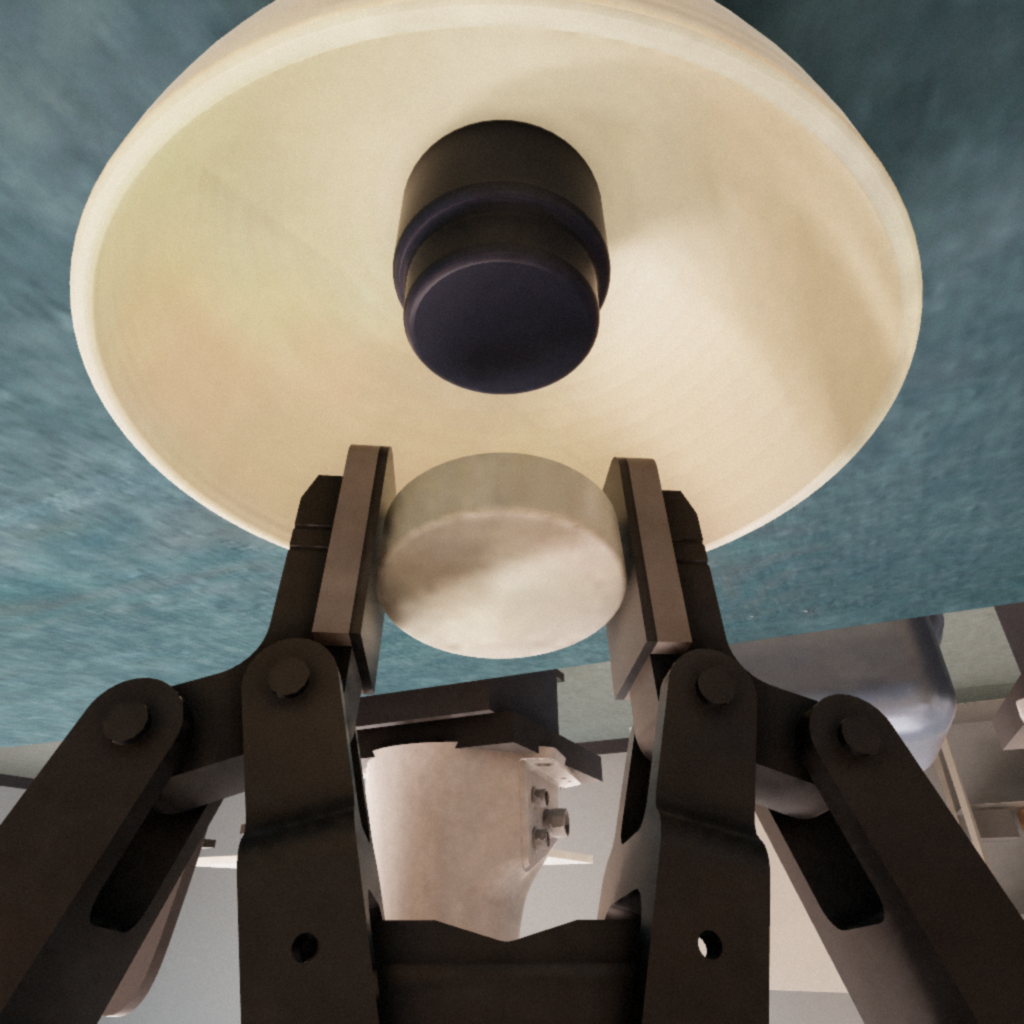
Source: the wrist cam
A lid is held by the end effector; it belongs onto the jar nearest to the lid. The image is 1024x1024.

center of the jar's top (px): [501, 334]
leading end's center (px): [501, 536]
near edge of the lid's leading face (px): [501, 449]
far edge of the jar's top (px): [501, 398]
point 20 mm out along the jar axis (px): [501, 424]
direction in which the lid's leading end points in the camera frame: [-0.02, -0.73, 0.68]
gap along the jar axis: 31.3 mm
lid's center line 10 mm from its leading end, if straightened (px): [501, 590]
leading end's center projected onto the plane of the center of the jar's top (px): [501, 396]
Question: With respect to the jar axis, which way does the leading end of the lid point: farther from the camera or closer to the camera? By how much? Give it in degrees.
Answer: farther, 12°
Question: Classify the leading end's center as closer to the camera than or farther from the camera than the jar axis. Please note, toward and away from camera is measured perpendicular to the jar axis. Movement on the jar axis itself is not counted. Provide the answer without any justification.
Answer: farther
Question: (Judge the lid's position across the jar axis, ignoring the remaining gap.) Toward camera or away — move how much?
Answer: 16.6 mm toward the camera.
